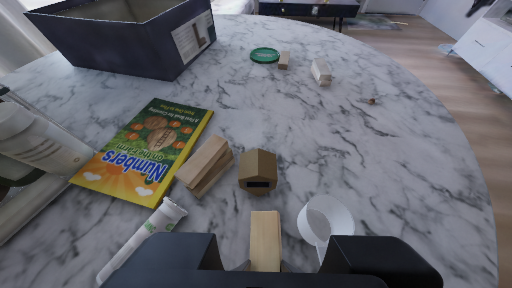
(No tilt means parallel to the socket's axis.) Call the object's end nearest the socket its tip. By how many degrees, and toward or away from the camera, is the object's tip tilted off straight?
4 degrees, toward the camera.
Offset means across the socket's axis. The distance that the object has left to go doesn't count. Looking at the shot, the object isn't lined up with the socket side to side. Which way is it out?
Right
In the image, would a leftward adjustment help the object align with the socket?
Yes
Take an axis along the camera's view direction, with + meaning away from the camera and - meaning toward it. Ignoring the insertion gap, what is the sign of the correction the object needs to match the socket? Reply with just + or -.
+
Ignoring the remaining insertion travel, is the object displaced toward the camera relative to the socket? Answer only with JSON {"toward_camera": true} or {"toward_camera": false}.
{"toward_camera": true}
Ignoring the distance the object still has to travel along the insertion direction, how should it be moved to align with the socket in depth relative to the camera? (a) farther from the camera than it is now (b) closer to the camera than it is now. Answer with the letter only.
a
